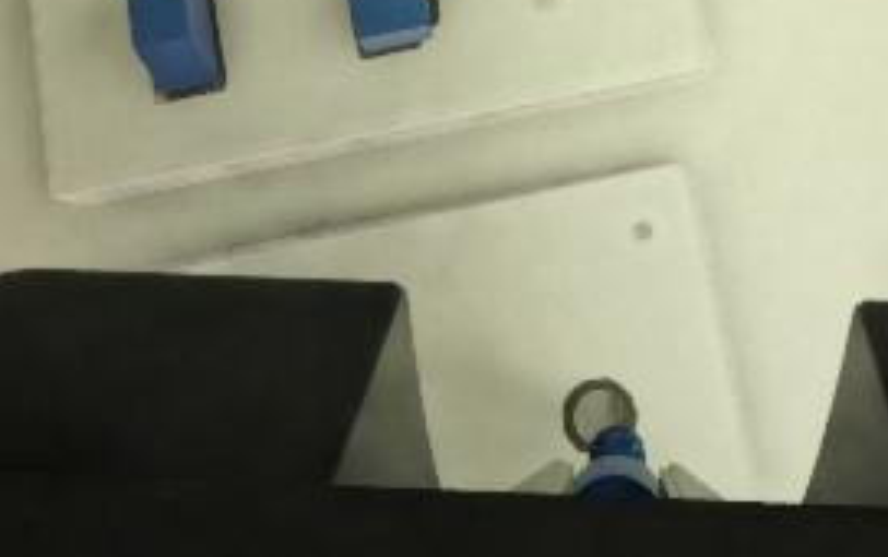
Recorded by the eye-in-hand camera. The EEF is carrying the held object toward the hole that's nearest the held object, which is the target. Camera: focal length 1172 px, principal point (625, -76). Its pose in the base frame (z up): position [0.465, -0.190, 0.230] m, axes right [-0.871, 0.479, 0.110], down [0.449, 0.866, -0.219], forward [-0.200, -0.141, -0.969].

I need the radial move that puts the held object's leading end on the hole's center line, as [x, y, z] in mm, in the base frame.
[0.1, 0.0, 0.0]
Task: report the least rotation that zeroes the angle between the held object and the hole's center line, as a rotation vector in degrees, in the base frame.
[3, -9, 0]
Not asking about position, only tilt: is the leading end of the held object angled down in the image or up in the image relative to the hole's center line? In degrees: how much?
up, 6 degrees
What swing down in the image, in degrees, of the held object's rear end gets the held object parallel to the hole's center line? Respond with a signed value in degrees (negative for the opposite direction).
-6
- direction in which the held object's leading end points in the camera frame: [0.00, 0.11, 0.99]
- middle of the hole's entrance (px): (599, 416)
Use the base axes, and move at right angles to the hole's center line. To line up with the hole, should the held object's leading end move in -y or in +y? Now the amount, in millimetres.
0.0 mm
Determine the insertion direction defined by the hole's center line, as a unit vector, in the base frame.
[0.00, 0.00, -1.00]
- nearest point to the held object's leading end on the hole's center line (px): (616, 453)
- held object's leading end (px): (617, 453)
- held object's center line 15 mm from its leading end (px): (615, 490)
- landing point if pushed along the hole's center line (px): (599, 416)
